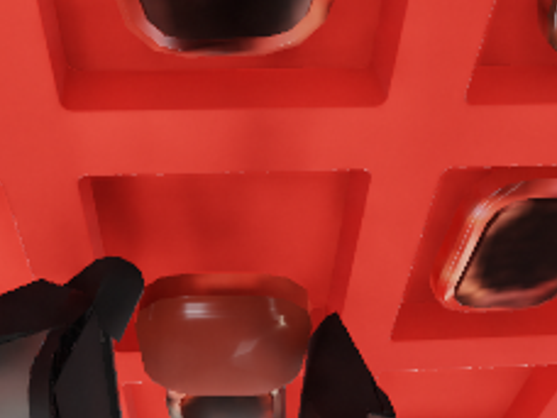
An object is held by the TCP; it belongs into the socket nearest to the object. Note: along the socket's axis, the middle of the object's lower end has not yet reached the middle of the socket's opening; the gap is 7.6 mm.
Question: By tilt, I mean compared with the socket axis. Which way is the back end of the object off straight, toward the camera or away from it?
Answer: Away from the camera, by 8.3°.

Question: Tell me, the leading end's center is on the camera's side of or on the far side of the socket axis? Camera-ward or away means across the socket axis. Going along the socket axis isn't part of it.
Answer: Far side

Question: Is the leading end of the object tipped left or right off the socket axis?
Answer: Right

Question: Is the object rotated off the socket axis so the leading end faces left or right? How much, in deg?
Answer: Right, 4.7°

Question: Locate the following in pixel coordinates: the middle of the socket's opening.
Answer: (226, 274)

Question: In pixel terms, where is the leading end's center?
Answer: (222, 319)

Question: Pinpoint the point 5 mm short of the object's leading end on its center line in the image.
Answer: (223, 341)

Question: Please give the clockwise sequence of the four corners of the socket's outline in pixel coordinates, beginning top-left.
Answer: (76, 177), (377, 164), (335, 344), (112, 357)

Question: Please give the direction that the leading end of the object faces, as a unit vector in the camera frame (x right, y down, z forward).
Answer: [0.00, -0.86, 0.51]

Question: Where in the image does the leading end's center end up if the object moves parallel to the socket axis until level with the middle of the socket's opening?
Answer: (220, 290)
